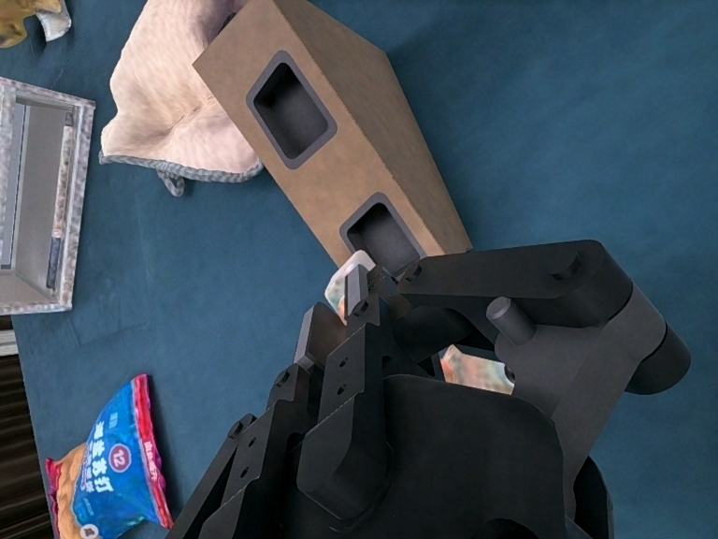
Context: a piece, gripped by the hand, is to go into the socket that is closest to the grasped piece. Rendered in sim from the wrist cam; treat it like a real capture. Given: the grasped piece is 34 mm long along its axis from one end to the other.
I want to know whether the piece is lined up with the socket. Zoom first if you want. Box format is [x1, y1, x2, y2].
[280, 150, 490, 360]
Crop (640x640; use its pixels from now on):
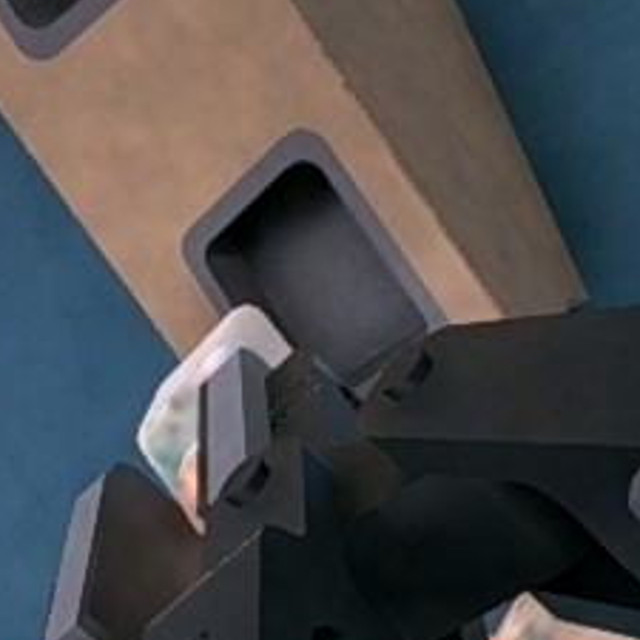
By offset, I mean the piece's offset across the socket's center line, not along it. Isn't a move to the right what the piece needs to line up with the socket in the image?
Yes
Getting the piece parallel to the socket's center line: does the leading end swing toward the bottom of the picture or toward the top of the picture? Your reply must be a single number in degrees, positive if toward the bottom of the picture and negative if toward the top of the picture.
-8
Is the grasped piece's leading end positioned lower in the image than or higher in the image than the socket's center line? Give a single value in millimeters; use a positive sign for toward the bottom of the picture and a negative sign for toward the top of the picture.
+15.7
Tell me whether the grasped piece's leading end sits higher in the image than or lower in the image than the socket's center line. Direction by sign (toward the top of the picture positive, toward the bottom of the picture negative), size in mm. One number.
-15.7
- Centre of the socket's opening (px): (306, 290)
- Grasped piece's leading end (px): (255, 419)
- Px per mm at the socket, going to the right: 6.9
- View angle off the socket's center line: 26 deg
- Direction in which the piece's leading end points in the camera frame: [0.09, -0.28, 0.95]
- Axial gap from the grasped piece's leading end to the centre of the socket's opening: 10.9 mm
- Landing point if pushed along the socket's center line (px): (278, 387)
